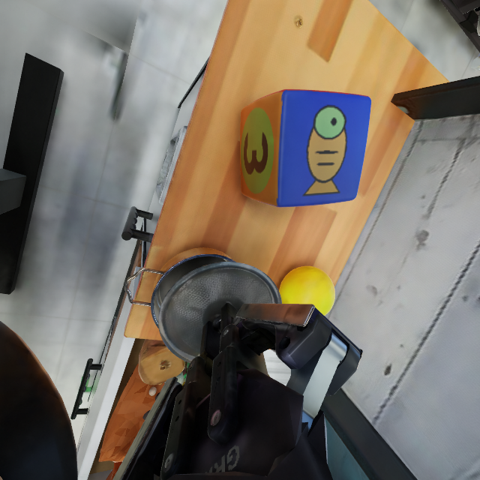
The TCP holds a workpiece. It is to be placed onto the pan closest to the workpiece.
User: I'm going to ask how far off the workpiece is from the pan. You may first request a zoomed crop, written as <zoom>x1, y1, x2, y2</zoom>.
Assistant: <zoom>70, 170, 320, 420</zoom>
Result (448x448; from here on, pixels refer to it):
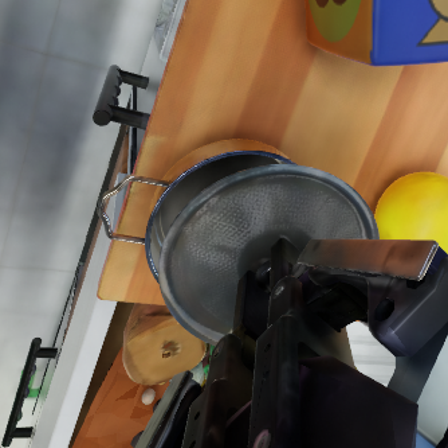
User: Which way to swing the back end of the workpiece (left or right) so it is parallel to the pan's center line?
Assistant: right
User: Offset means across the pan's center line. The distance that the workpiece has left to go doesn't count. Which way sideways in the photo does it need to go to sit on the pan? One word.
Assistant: left
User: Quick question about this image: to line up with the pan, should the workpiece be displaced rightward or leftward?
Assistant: It should be displaced leftward.
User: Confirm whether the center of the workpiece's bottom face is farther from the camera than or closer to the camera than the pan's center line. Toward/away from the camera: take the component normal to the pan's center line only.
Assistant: closer
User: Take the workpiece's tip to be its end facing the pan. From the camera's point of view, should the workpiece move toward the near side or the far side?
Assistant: Toward the far side.
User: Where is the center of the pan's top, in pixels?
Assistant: (240, 235)
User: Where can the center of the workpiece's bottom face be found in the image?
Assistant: (273, 262)
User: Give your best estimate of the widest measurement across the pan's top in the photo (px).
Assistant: 187 px
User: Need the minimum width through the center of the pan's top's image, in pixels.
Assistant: 153 px
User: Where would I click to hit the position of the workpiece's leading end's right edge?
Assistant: (375, 222)
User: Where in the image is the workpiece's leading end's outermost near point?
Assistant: (235, 170)
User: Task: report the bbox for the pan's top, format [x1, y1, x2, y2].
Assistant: [144, 150, 324, 312]
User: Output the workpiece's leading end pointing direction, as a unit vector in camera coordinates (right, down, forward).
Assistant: [-0.21, -0.34, 0.92]
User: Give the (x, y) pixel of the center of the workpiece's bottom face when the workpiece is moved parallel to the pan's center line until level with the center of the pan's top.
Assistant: (250, 212)
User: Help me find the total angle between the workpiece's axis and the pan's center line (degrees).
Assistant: 8 degrees
